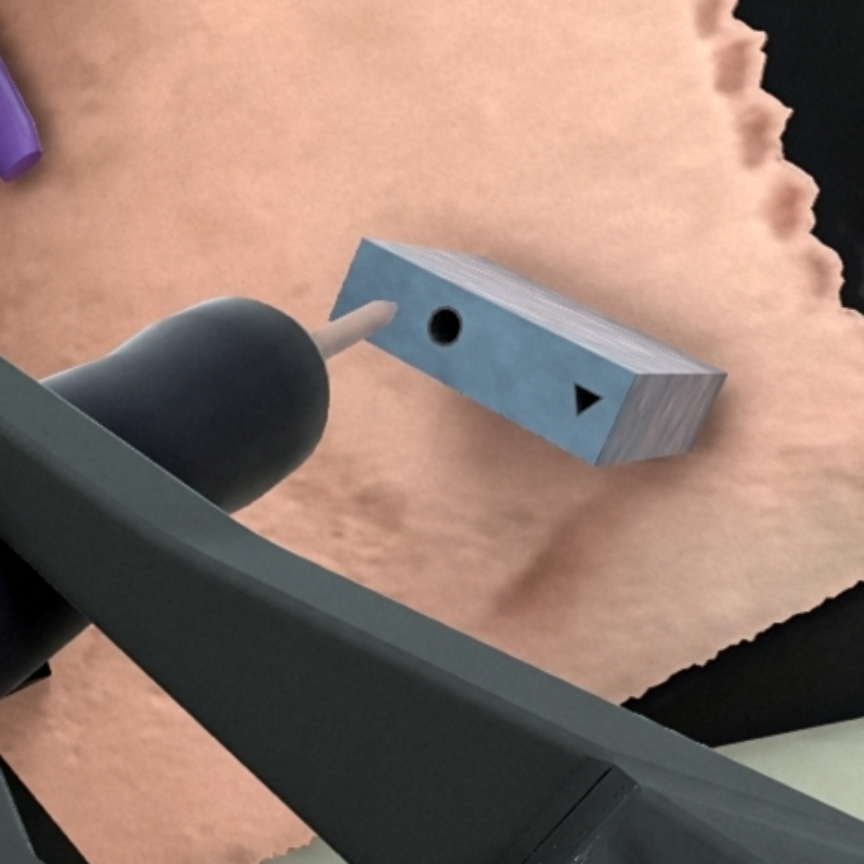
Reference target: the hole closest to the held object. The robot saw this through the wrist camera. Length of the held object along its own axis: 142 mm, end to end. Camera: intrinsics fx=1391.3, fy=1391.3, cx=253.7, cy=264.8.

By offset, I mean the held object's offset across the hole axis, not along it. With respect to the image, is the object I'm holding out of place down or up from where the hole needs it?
up
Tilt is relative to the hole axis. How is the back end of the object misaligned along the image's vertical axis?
Tilted down
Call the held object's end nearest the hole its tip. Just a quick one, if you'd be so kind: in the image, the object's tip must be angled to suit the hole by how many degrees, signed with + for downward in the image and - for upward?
+11°
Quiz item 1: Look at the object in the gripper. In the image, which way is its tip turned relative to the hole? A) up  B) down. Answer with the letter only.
A
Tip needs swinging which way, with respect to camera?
Toward the camera.
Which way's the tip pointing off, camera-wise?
Away from the camera.
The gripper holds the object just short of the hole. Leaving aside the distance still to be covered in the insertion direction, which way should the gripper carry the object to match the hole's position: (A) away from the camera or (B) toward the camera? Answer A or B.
B
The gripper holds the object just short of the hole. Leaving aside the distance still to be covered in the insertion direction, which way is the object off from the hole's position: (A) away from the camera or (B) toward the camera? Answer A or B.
A
